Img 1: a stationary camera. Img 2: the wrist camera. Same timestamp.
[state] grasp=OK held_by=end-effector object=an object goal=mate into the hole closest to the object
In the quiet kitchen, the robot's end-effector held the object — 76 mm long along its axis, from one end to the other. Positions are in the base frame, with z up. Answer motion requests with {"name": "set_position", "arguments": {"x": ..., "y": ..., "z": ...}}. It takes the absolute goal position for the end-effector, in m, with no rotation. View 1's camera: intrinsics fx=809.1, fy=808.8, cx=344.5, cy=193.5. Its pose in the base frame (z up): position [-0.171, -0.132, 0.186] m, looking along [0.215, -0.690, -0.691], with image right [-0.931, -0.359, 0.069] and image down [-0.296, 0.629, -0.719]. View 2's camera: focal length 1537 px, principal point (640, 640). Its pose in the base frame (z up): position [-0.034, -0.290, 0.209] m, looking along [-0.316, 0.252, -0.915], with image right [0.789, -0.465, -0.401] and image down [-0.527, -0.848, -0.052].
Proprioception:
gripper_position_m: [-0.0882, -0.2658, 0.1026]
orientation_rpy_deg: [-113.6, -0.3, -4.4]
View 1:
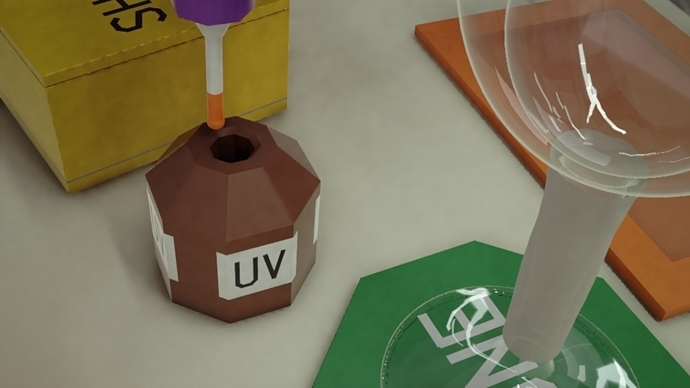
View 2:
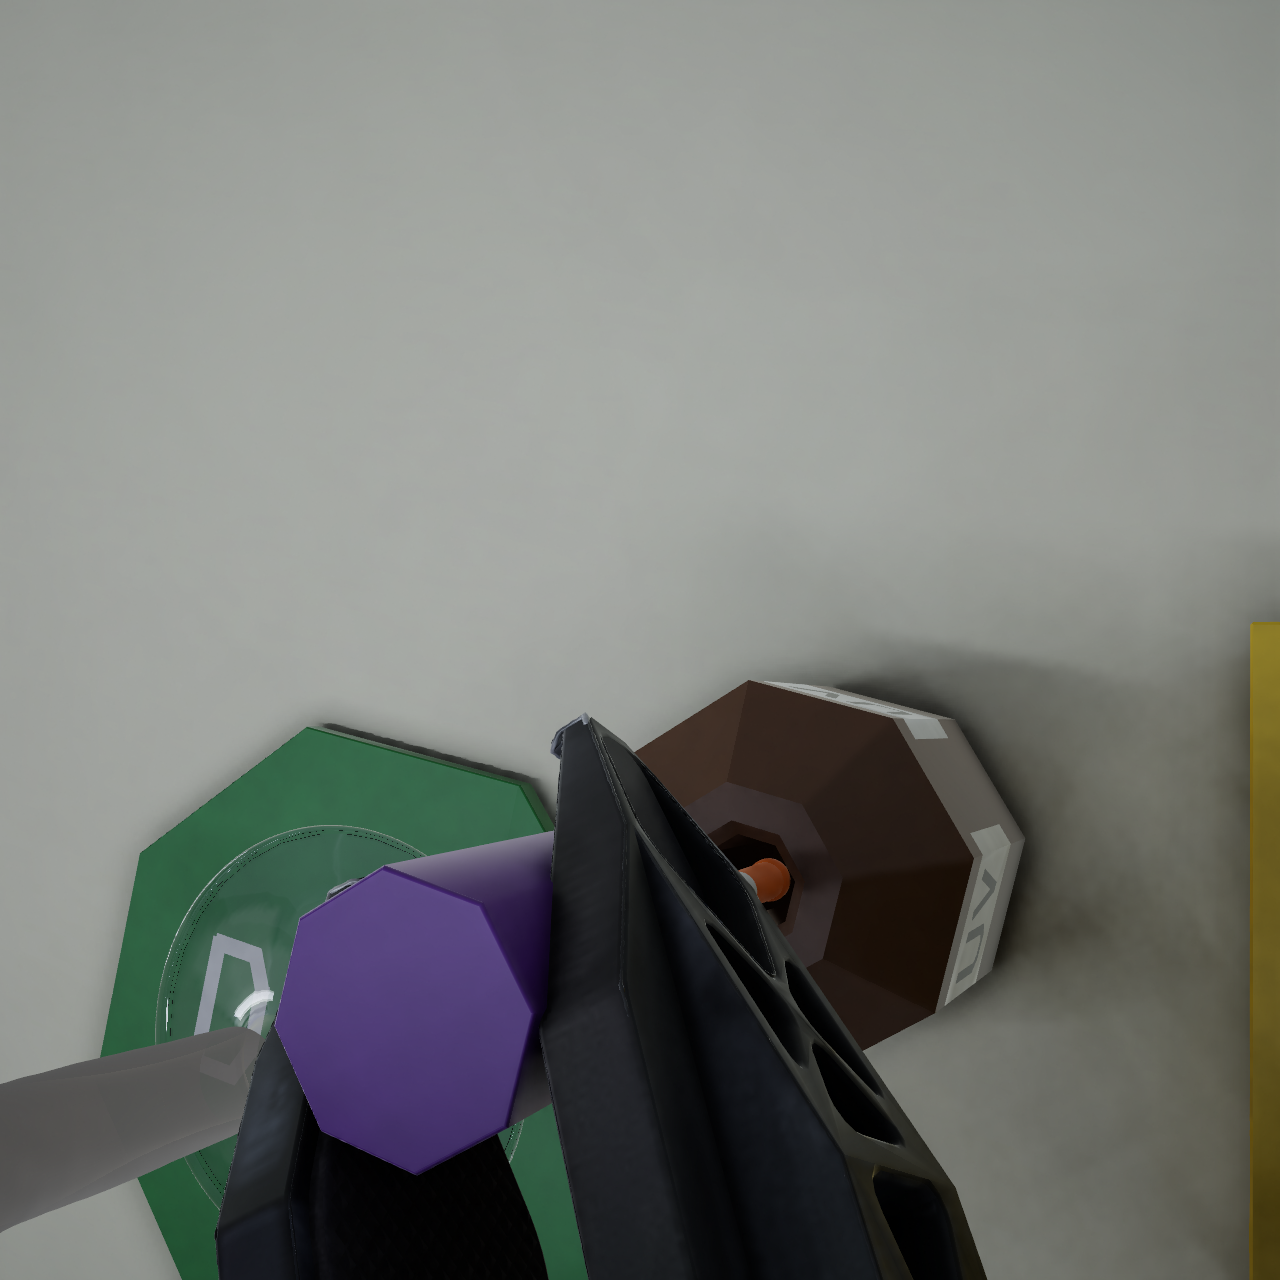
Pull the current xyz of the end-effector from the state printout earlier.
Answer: [-0.0882, -0.2658, 0.1026]
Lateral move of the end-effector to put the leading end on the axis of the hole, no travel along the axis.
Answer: {"name": "set_position", "arguments": {"x": -0.0934, "y": -0.2646, "z": 0.1026}}
